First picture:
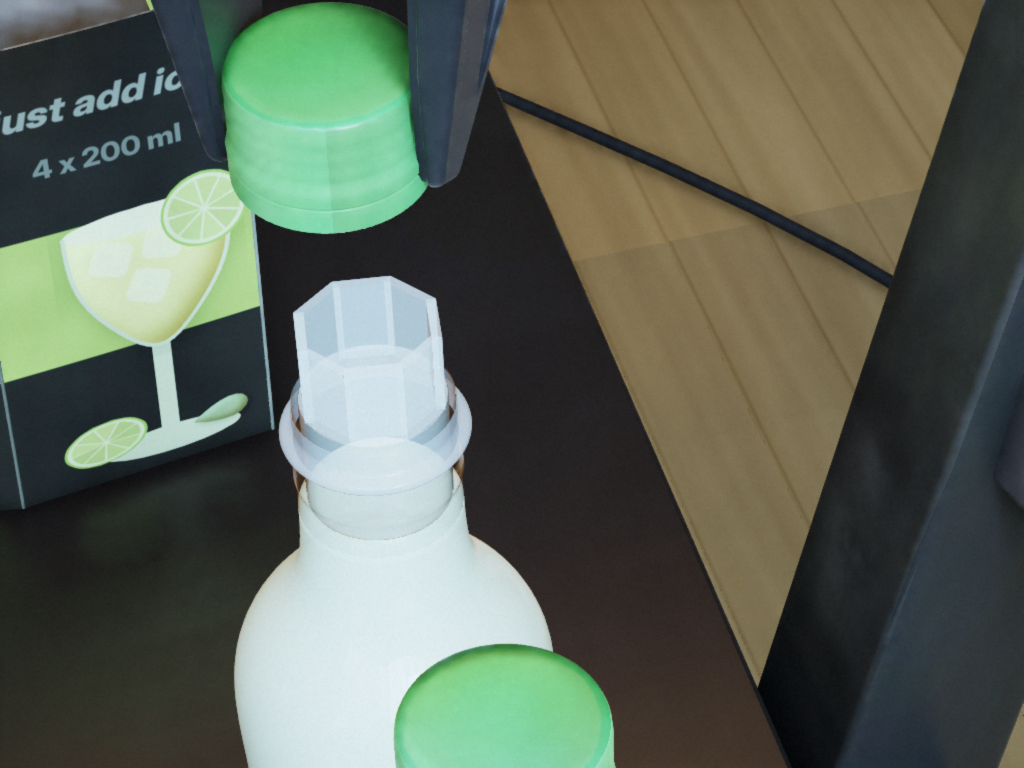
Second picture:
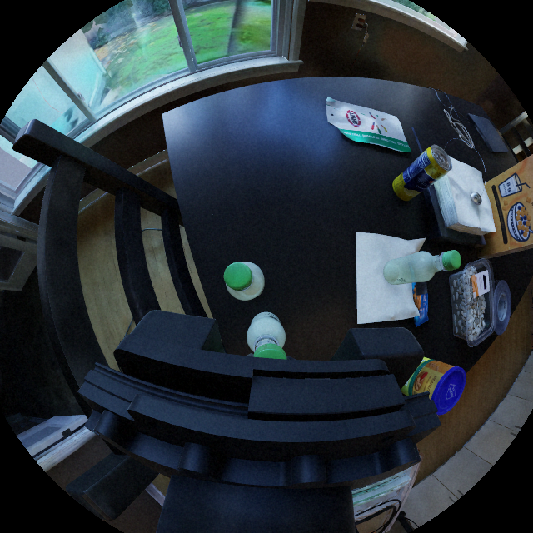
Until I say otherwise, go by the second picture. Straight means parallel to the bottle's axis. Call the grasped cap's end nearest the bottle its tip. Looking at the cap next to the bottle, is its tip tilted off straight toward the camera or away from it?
Its tip is tilted off away from the camera.
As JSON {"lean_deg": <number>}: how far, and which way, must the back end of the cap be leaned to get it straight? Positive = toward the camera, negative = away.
{"lean_deg": -3}
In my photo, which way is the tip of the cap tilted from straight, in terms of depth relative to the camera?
Away from the camera
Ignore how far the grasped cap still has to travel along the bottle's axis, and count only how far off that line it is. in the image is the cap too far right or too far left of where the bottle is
too far right
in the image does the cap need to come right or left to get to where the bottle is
left
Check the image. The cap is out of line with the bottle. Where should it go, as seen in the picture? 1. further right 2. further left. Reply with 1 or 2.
2
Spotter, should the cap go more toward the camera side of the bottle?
No
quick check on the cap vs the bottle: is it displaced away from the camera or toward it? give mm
toward the camera, 3.2 mm
